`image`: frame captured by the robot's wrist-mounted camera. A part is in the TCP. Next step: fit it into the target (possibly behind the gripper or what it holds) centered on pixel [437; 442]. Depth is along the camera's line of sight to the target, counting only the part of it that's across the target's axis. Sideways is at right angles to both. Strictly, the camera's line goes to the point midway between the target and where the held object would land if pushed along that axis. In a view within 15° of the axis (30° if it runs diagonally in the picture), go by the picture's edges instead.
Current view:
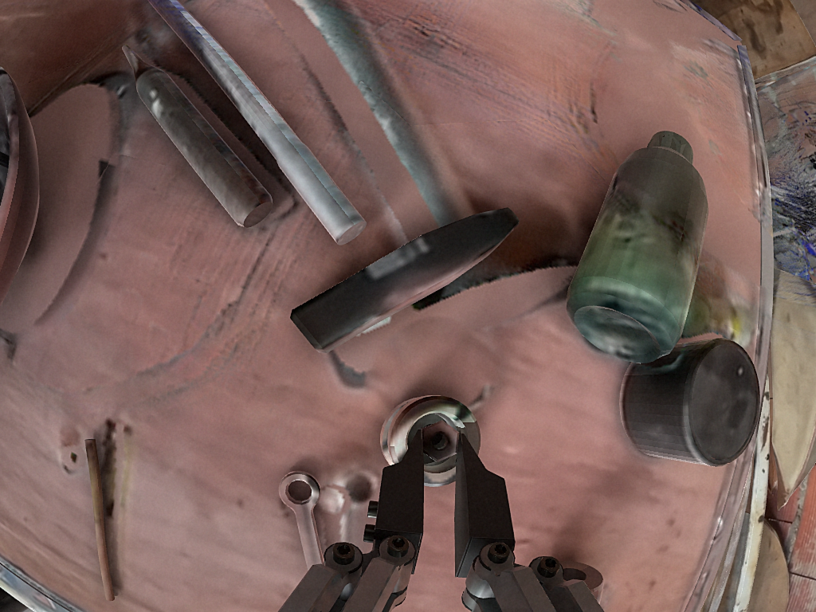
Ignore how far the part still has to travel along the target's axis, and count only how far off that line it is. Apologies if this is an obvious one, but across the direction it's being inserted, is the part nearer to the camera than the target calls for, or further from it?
nearer
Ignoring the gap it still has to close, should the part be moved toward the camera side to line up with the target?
No
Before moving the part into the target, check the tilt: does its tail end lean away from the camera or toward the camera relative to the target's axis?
Toward
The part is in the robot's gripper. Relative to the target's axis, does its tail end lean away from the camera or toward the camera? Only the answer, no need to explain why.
Toward
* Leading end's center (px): (437, 440)
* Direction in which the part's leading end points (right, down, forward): [-0.03, 0.30, 0.95]
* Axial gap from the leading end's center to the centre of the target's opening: 4.4 mm
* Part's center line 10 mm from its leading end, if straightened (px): (443, 444)
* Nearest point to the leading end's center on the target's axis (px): (440, 443)
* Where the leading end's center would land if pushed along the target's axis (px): (434, 439)
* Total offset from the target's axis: 1.7 mm
